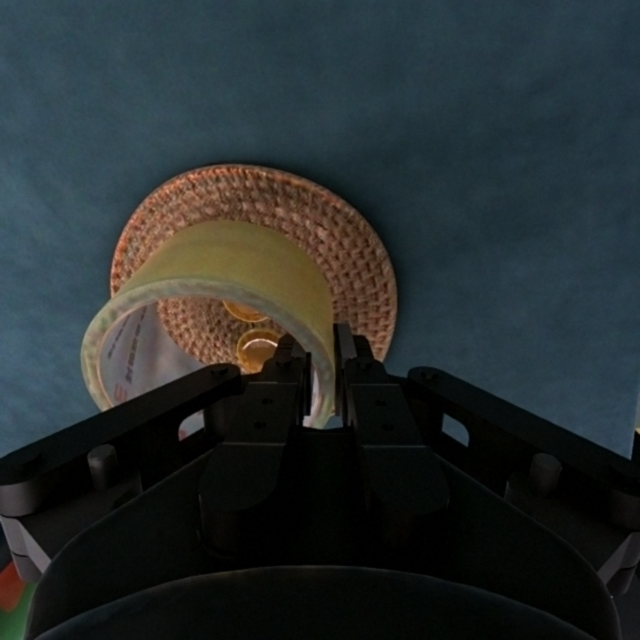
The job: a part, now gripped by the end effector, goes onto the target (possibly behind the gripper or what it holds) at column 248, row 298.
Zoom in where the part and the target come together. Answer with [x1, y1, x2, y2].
[120, 150, 430, 460]
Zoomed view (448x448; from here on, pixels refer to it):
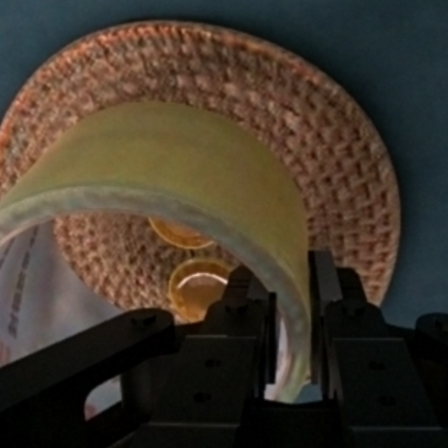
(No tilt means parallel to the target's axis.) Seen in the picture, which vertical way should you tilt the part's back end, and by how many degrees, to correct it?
Up, 8°
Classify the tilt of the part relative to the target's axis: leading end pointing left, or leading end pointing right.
Left
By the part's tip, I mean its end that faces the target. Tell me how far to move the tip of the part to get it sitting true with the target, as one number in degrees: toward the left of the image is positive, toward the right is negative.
-4°
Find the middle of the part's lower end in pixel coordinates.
[171, 234]
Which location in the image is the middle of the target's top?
[185, 214]
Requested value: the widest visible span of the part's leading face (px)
280 px
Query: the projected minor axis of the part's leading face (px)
228 px
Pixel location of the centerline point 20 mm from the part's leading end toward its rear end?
[159, 270]
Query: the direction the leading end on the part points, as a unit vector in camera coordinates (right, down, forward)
[0.01, -0.55, 0.83]
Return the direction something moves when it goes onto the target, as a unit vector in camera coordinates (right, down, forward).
[0.08, -0.43, 0.90]
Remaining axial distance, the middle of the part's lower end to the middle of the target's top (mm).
17.1 mm
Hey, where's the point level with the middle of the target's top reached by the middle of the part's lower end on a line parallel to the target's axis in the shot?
[184, 214]
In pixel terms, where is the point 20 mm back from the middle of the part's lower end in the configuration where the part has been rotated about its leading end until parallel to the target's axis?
[153, 262]
